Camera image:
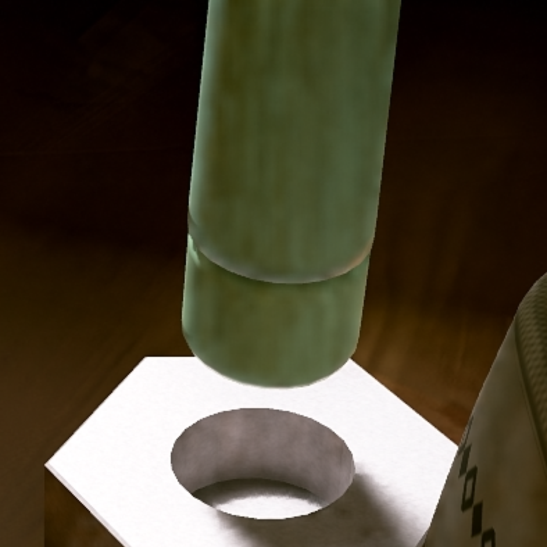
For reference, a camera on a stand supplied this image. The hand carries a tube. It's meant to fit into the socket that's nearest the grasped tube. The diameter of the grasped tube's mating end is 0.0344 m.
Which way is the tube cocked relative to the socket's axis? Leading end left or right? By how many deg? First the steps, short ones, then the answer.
Leading end at (269, 338)
50 mm back along its center line: (291, 121)
If it were straight, that would be at (284, 112)
The difference has a component of 7.8 px right
At about 5.45 px/mm, that's 7.8 / 5.45 = 1.4 mm
Its tail end leans asin(1.4 / 50) = 2° that way, so its leading end points left
Final answer: Left, 2 deg
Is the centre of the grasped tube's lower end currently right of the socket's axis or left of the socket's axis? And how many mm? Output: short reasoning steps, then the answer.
Leading end at (269, 338), socket at (262, 461)
Gap along the axis ≈ 30.3 mm
Pushed straight in, it lands at (260, 461)
Its miss has a component of 2.0 px left
Scale that way ≈ 4.93 px/mm
Offset = 2.0 / 4.93 = 0.4 mm
Final answer: Left, 0.4 mm
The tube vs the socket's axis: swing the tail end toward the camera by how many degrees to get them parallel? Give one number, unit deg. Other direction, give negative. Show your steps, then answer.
If it were straight, the tube would be seen about 56° from end-on
It's seen about 53° from end-on
Its tail end leans 56 - 53 = 3° toward the camera, so its leading end points away from the camera
Final answer: -3
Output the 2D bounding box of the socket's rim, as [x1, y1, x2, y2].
[170, 407, 355, 518]
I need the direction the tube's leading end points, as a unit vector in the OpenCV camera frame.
[-0.05, 0.79, 0.61]
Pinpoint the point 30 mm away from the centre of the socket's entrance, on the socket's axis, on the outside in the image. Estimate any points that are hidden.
(271, 339)
